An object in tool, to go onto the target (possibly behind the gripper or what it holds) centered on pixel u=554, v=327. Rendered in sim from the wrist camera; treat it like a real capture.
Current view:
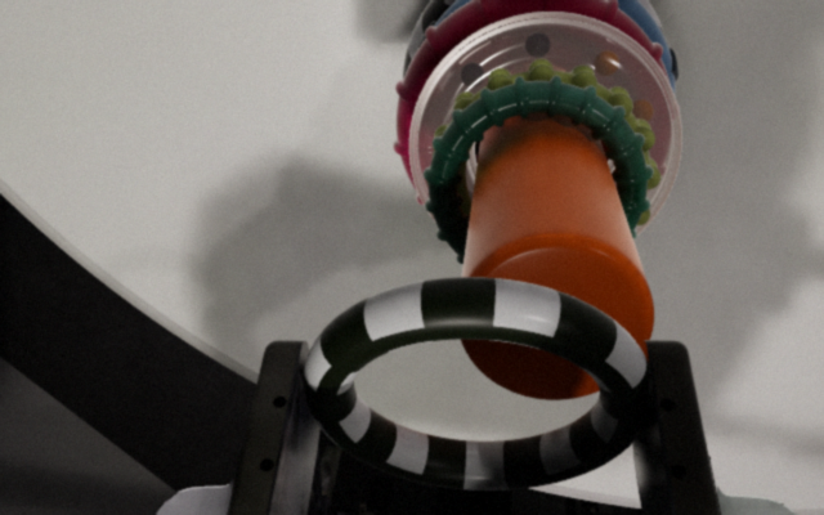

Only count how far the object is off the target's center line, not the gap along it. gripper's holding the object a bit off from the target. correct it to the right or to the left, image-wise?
to the right
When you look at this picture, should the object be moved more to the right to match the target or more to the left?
right
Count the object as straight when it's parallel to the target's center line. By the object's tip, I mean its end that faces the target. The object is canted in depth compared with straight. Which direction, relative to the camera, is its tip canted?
Toward the camera
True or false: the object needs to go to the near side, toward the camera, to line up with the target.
False
